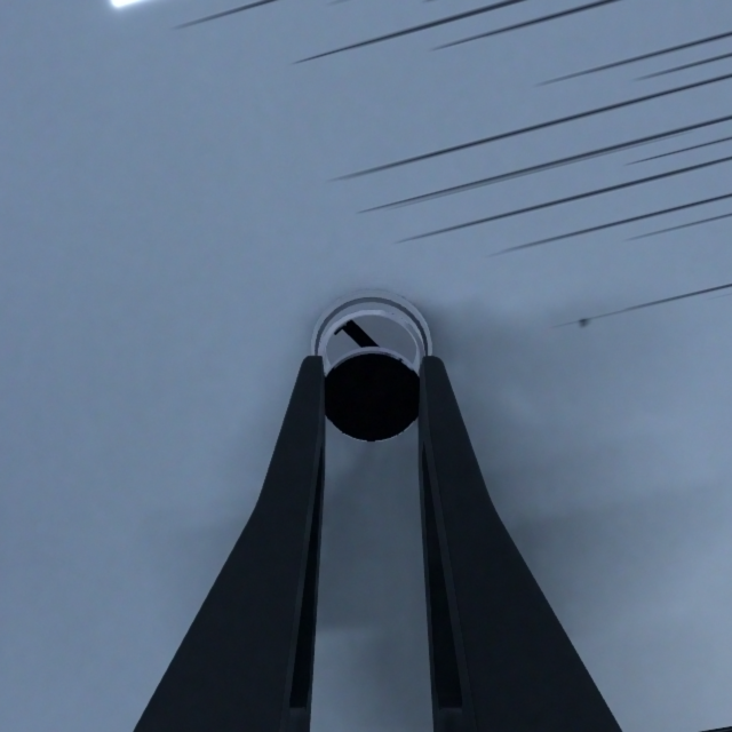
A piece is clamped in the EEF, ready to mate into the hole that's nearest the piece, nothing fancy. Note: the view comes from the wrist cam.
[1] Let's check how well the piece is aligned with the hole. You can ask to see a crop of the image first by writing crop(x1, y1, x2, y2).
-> crop(230, 180, 500, 450)
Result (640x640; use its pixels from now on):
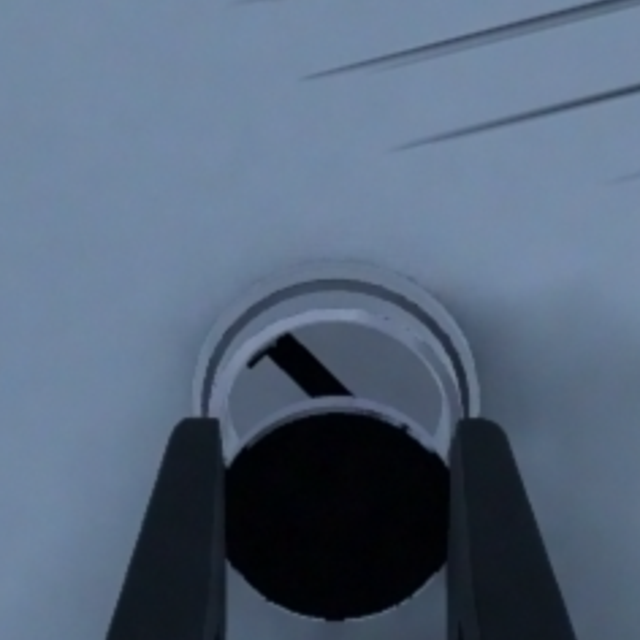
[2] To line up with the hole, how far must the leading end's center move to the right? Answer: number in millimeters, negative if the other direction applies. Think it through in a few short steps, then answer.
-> Leading end at (337, 501), hole at (335, 428)
Gap along the axis ≈ 28.3 mm
Pushed straight in, it lands at (337, 374)
Its miss has a component of 2.1 px to the right
Scale that way ≈ 10.08 px/mm
Offset = 2.1 / 10.08 = 0.2 mm
Answer: -0.2
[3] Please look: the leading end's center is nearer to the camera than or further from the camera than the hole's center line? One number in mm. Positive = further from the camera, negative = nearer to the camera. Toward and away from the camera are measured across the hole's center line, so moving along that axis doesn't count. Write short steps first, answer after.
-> Leading end at (337, 501), hole at (335, 428)
Gap along the axis ≈ 28.3 mm
Pushed straight in, it lands at (337, 374)
Its miss has a component of 53.9 px nearer to the camera
Scale that way ≈ 9.29 px/mm
Offset = 53.9 / 9.29 = 5.8 mm
Answer: -5.8
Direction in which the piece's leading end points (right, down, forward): [0.00, -0.42, 0.91]
